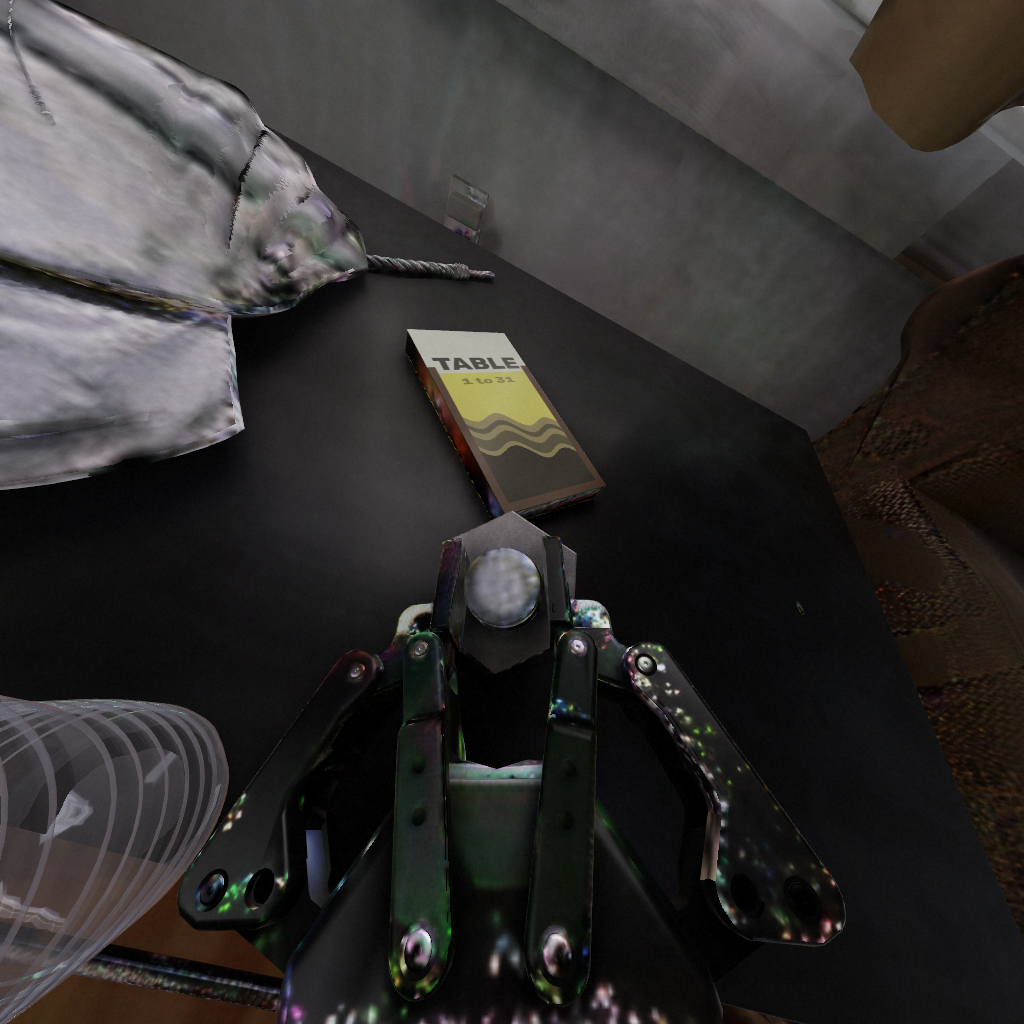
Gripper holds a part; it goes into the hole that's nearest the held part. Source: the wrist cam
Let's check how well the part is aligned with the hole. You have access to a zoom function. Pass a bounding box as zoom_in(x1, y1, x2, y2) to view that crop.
zoom_in(410, 510, 580, 680)
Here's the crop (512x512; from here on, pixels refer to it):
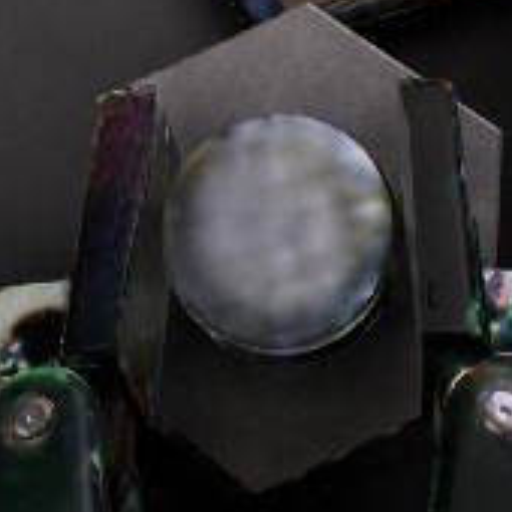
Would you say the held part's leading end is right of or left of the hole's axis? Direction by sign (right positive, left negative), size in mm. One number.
1.1
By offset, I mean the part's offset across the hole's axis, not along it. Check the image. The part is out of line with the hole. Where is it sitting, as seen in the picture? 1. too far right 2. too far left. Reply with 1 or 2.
1
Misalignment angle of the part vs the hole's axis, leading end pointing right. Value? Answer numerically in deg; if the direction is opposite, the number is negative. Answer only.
-2
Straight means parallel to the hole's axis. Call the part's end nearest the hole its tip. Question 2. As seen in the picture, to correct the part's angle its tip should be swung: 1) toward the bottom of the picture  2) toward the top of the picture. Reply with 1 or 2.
2
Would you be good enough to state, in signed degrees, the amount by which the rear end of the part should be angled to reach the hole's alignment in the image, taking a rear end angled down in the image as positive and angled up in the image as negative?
+4°
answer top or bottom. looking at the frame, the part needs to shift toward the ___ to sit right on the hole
top
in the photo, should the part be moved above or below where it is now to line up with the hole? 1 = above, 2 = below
1
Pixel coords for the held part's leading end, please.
(287, 245)
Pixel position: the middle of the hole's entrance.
(282, 233)
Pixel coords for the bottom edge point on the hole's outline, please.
(281, 361)
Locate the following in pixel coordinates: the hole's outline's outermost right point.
(403, 232)
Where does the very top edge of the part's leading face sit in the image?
(288, 134)
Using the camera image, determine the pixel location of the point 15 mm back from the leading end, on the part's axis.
(276, 230)
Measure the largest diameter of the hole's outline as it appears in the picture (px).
248 px
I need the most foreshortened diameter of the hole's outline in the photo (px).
237 px
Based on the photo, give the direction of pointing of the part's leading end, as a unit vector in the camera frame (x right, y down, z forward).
[0.07, 0.35, 0.93]
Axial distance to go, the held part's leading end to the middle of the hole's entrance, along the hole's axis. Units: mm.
Can't tell exactly when looking along the axis: about 0 to 14 mm. A side view would settle it.
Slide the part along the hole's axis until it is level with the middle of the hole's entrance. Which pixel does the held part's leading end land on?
(289, 247)
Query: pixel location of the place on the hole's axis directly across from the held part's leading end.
(280, 232)
